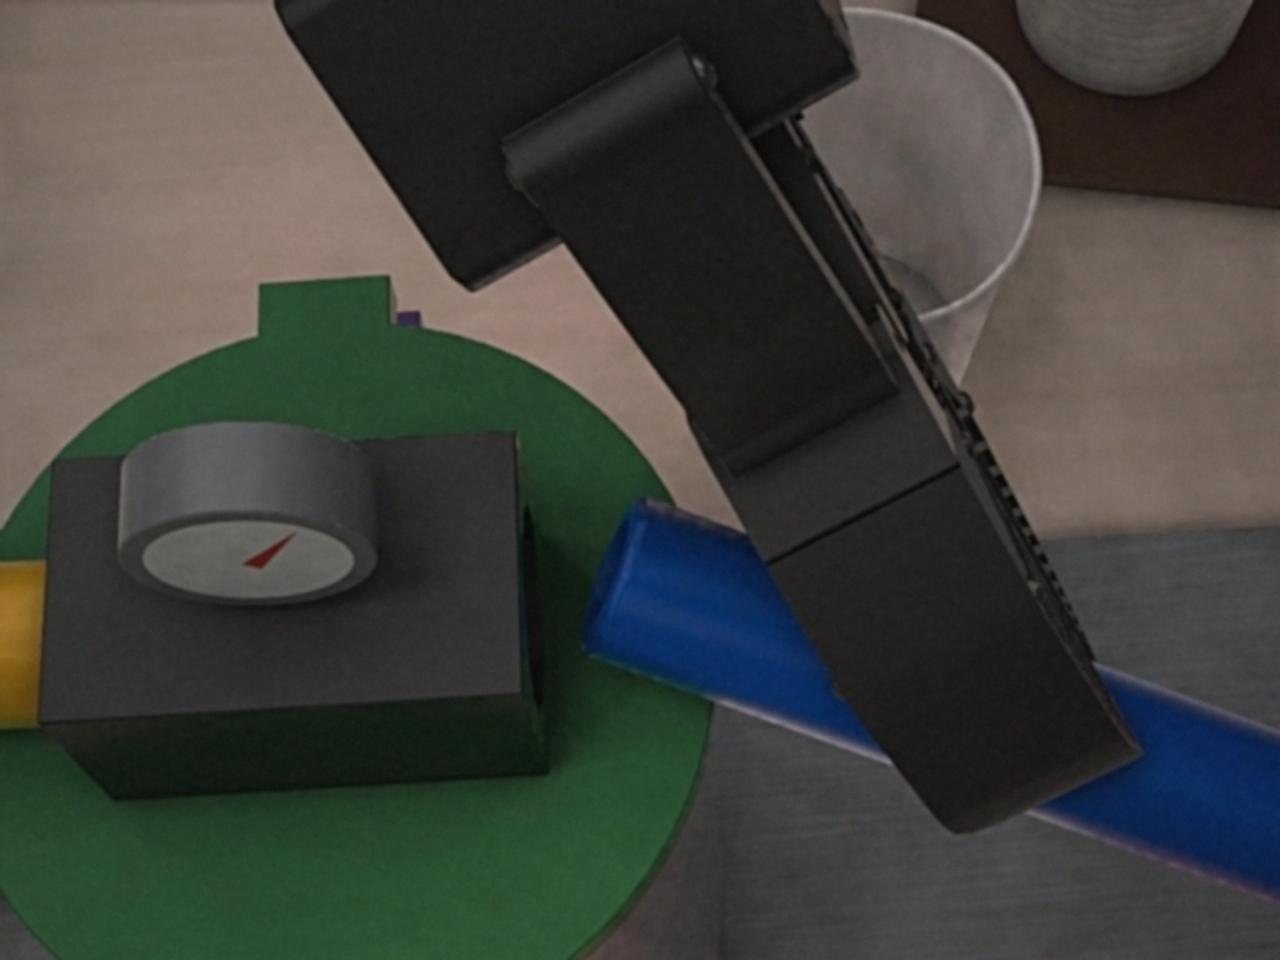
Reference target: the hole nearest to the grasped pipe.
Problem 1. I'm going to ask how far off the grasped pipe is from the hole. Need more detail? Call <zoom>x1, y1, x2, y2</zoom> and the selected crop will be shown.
<zoom>420, 290, 830, 700</zoom>
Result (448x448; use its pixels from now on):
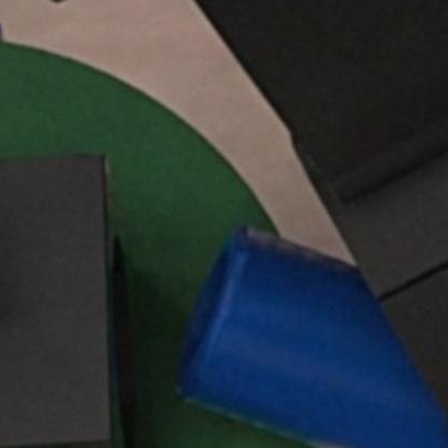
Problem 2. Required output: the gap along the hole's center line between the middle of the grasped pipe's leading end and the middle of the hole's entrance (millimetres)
11 mm
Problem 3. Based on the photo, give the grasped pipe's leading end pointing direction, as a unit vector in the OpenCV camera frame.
[-0.93, -0.35, -0.13]
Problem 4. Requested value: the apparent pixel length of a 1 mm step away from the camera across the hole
0.7
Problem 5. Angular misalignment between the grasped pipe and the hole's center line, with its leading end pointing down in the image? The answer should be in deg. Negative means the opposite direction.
-23
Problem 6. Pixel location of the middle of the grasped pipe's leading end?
[205, 308]
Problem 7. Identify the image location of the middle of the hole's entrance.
[122, 347]
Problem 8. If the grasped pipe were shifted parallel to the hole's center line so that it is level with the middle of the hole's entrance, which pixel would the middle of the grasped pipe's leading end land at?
[119, 314]
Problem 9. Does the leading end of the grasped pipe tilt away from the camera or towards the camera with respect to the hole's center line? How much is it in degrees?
Towards, 12°
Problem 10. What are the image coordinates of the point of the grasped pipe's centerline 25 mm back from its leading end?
[385, 374]
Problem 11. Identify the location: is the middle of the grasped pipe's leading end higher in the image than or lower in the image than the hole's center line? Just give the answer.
Higher
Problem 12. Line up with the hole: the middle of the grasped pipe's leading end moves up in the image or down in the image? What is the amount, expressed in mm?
Down, 4 mm
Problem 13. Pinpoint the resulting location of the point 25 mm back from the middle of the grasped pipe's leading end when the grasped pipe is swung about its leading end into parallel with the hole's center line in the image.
[400, 296]
